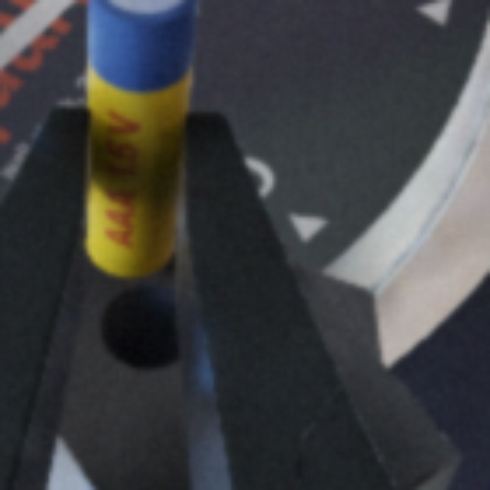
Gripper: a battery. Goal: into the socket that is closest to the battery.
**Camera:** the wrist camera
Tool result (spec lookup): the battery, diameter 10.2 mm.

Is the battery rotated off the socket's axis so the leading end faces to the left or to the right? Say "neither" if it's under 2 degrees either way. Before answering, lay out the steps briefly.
Leading end at (130, 243)
30 mm back along its center line: (139, 74)
If it were straight, that would be at (117, 89)
The difference has a component of 23.1 px to the right
At about 10.13 px/mm, that's 23.1 / 10.13 = 2.3 mm
Its rear end leans asin(2.3 / 30) = 4° that way, so its leading end points to the left
=> left

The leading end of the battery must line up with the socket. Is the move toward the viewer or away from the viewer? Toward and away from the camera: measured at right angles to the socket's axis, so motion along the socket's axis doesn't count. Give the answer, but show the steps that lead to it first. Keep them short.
Leading end at (130, 243), socket at (149, 326)
Gap along the axis ≈ 2.7 mm
Pushed straight in, it lands at (131, 255)
Its miss has a component of 72.3 px away from the viewer
Scale that way ≈ 7.47 px/mm
Offset = 72.3 / 7.47 = 9.7 mm
=> toward

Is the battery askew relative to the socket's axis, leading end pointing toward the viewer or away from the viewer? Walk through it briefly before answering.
Leading end at (130, 243)
30 mm back along its center line: (139, 74)
If it were straight, that would be at (117, 89)
The difference has a component of 14.6 px away from the viewer
At about 8.0 px/mm, that's 14.6 / 8.0 = 1.8 mm
Its rear end leans asin(1.8 / 30) = 3° that way, so its leading end points toward the viewer
=> toward

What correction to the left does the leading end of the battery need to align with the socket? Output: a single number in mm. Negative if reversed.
-1.4
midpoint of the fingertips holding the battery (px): (128, 133)
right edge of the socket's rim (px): (198, 322)
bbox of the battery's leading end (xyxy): [86, 208, 174, 280]
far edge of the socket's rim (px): (145, 284)
